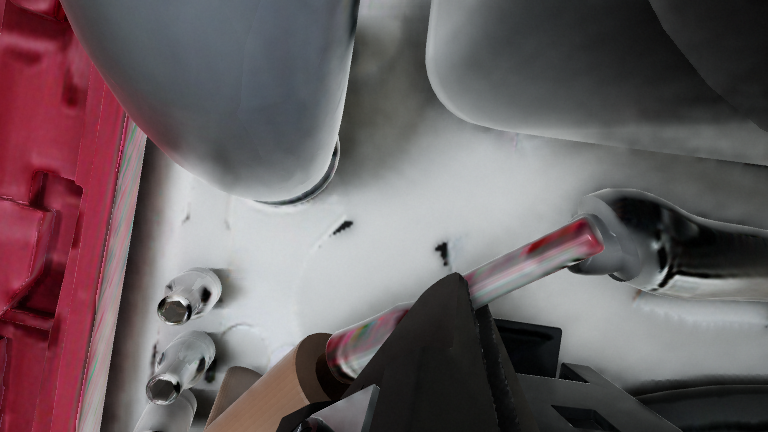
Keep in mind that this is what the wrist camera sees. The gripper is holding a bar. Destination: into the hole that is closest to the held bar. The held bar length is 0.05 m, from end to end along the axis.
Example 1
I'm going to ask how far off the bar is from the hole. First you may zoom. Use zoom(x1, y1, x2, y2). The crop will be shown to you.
zoom(230, 162, 500, 432)
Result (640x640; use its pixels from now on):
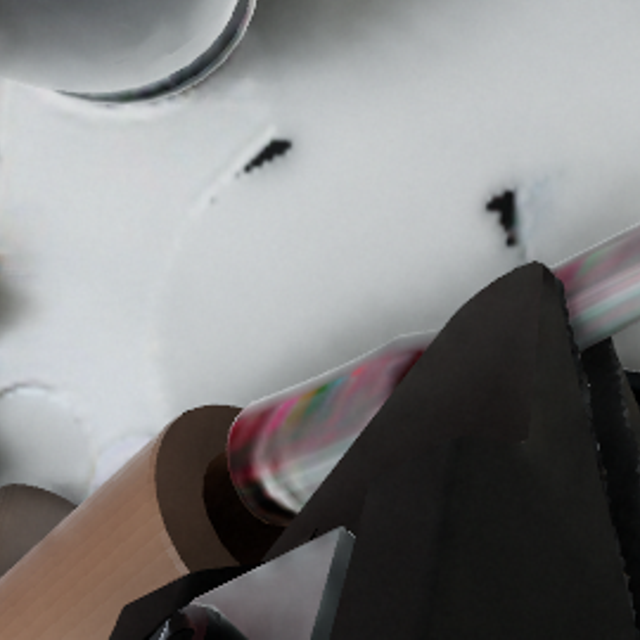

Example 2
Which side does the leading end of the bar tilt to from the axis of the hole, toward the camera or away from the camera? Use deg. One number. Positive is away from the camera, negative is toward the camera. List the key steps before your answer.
If it were straight, the bar would be seen about 51° from end-on
It's seen about 52° from end-on
Its rear end leans 52 - 51 = 1° away from the camera, so its leading end points toward the camera
=> -1

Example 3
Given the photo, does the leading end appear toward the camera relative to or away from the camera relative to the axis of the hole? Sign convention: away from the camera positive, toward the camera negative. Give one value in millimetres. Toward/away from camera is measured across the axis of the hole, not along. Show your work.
Leading end at [262, 469], hole at [259, 513]
Gap along the axis ≈ 2.3 mm
Pushed straight in, it lands at [244, 484]
Its miss has a component of 5.0 px away from the camera
Scale that way ≈ 8.55 px/mm
Offset = 5.0 / 8.55 = 0.6 mm
=> 0.6
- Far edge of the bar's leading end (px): [292, 444]
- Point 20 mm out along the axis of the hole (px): [433, 369]
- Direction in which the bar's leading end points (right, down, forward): [-0.76, 0.46, 0.45]
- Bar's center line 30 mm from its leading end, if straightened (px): [536, 235]
